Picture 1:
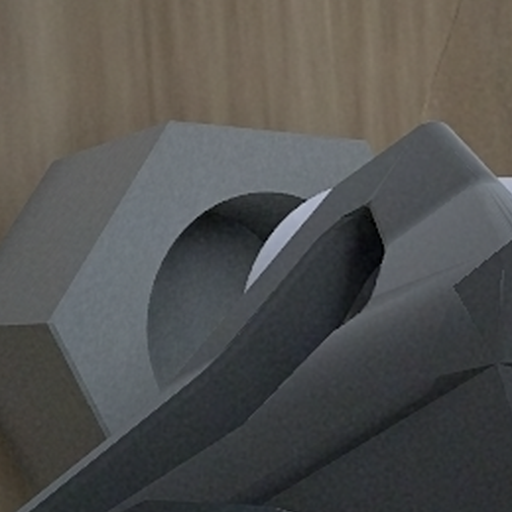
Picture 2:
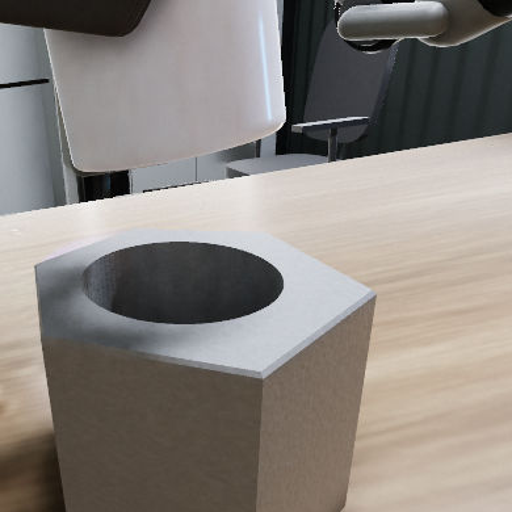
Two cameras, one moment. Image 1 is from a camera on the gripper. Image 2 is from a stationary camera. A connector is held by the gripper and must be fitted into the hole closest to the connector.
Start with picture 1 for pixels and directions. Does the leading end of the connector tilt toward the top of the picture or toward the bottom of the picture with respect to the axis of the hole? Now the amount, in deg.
up, 6 degrees
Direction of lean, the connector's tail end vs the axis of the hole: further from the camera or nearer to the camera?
nearer
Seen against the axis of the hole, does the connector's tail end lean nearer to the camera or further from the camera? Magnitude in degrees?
nearer, 5 degrees
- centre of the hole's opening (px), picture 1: (272, 325)
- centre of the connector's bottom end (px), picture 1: (367, 322)
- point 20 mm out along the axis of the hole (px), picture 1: (352, 322)
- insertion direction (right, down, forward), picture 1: [-0.57, 0.13, 0.81]
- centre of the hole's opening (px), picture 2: (174, 274)
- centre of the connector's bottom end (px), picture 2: (172, 149)
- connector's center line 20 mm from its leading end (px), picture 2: (152, 21)
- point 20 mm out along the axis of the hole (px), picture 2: (172, 167)
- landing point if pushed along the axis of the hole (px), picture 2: (175, 275)
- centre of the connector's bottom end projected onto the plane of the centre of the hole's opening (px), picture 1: (273, 325)
